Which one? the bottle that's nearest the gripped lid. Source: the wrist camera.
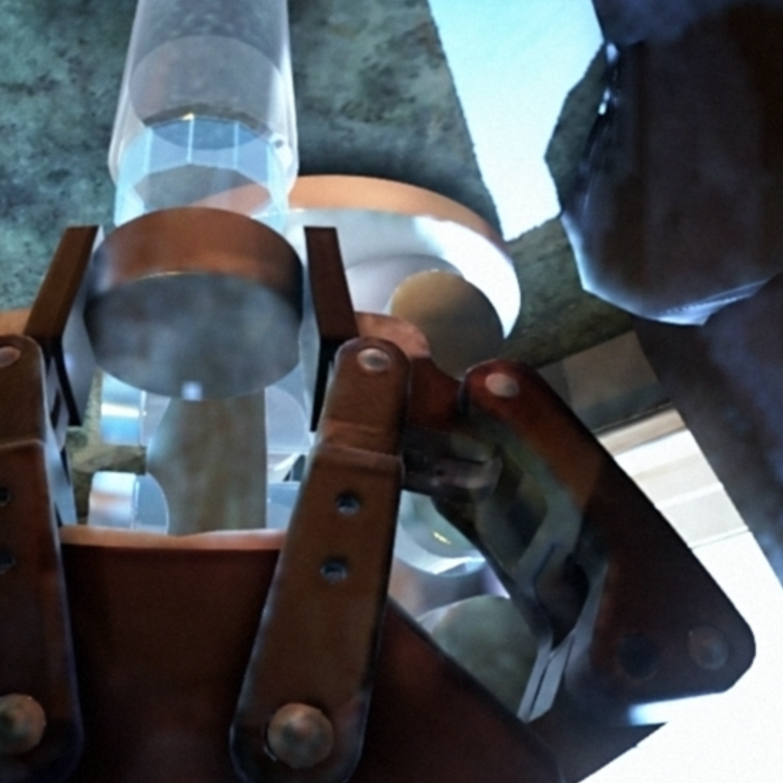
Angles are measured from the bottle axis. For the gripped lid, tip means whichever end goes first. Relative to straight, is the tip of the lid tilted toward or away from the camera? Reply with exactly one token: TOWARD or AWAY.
AWAY
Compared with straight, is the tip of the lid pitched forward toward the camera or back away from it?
The tip is pitched back away from the camera.
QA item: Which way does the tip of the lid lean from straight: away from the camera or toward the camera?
The tip leans 6° away from the camera.
